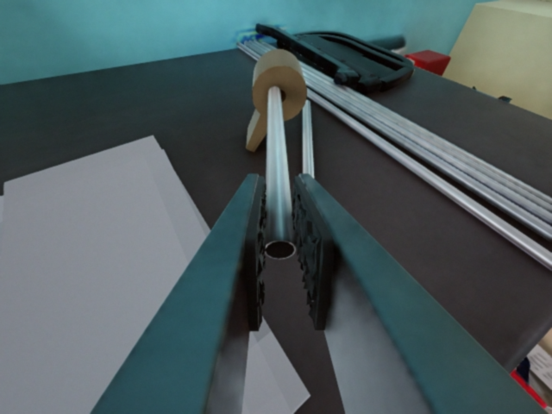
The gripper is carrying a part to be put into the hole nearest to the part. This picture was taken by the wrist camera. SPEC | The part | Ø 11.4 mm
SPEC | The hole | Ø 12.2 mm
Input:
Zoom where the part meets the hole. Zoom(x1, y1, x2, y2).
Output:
zoom(220, 30, 320, 130)
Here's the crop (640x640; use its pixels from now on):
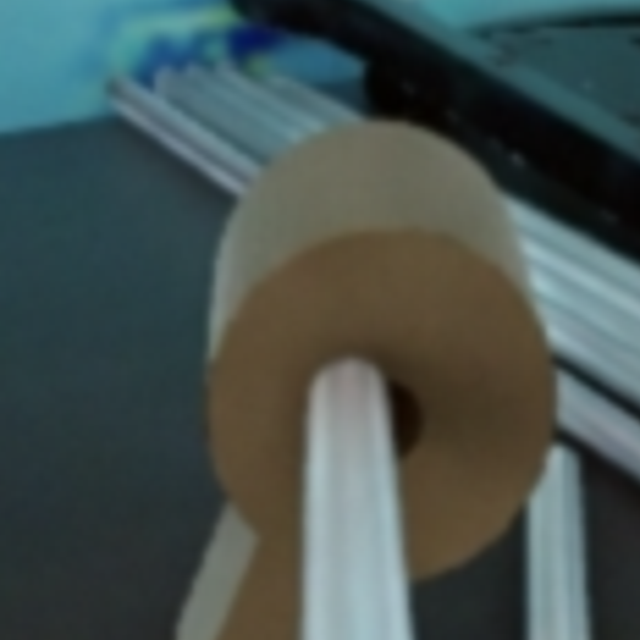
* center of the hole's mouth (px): (382, 423)
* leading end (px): (348, 400)
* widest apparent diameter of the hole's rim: 86 px
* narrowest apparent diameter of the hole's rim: 82 px
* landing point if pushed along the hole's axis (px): (348, 390)
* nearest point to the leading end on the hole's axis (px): (383, 433)

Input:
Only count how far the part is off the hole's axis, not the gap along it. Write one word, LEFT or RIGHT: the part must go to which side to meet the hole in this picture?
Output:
RIGHT

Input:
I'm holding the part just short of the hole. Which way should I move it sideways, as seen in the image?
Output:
Right.

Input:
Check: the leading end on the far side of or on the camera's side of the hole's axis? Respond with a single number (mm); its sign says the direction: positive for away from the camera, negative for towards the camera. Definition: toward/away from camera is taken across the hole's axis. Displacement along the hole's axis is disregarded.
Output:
-5.2

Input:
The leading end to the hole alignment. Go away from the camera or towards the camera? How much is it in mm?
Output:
away, 5.2 mm

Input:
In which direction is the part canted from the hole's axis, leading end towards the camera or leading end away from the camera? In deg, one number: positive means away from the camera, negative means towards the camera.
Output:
6.6

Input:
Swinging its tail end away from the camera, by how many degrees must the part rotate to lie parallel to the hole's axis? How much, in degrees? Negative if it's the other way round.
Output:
6.6
